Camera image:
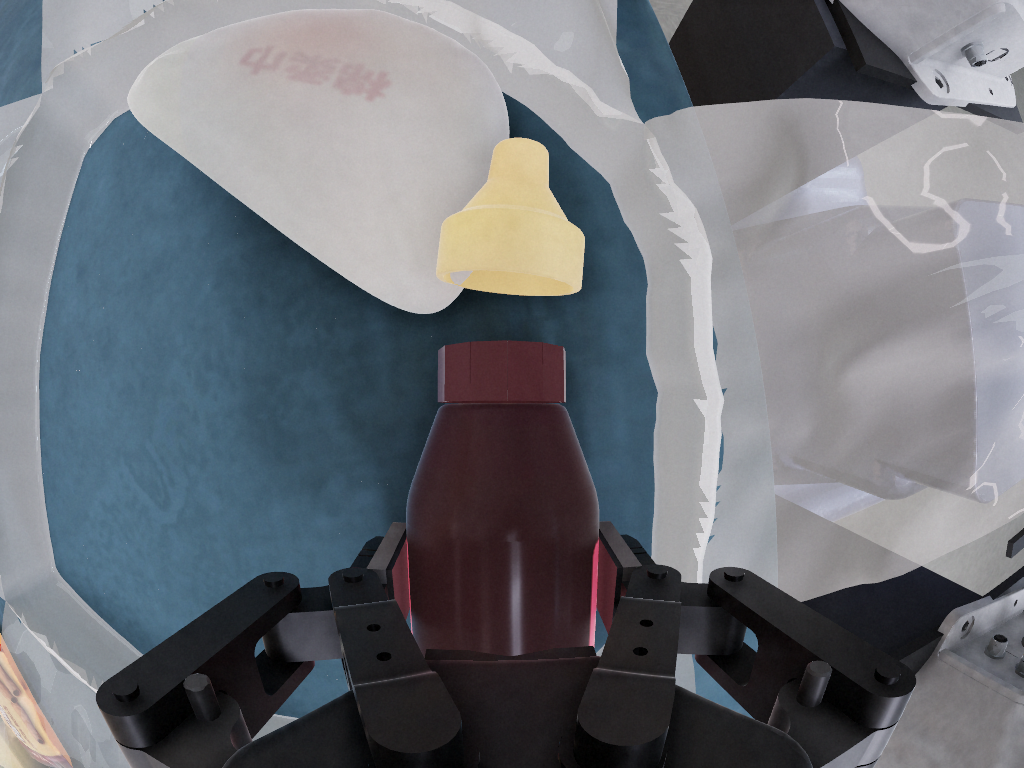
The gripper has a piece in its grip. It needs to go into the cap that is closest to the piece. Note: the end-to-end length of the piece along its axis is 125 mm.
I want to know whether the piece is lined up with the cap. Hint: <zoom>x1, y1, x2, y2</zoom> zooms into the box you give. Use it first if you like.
<zoom>190, 138, 820, 768</zoom>
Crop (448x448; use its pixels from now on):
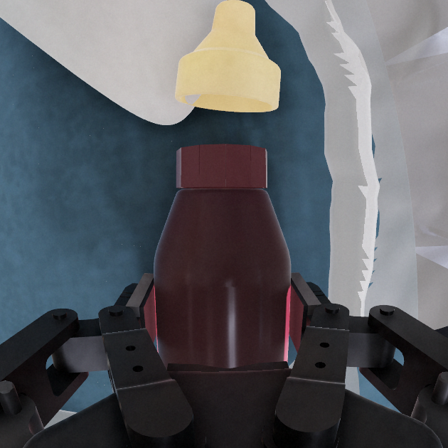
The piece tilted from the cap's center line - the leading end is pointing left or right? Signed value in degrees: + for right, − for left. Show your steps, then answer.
Leading end at (222, 151)
50 mm back along its center line: (222, 272)
If it were straight, that would be at (211, 268)
The difference has a component of 10.7 px right
At about 2.39 px/mm, that's 10.7 / 2.39 = 4.5 mm
Its back end leans asin(4.5 / 50) = 5° that way, so its leading end points left
Answer: -5
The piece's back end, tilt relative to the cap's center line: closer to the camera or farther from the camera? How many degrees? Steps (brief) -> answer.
If it were straight, the piece would be seen about 89° from end-on
It's seen about 82° from end-on
Its back end leans 89 - 82 = 7° closer to the camera, so its leading end points farther from the camera
Answer: 7° closer
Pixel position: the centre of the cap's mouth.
(226, 103)
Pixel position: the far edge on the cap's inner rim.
(225, 110)
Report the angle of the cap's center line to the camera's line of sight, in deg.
80
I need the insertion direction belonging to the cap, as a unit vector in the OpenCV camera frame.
[0.09, -0.99, -0.04]
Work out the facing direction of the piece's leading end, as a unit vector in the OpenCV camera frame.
[0.00, -1.00, 0.07]
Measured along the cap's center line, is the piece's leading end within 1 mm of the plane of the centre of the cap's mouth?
no
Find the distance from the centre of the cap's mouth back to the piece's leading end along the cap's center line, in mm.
19.7
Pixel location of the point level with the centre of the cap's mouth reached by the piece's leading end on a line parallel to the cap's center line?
(226, 103)
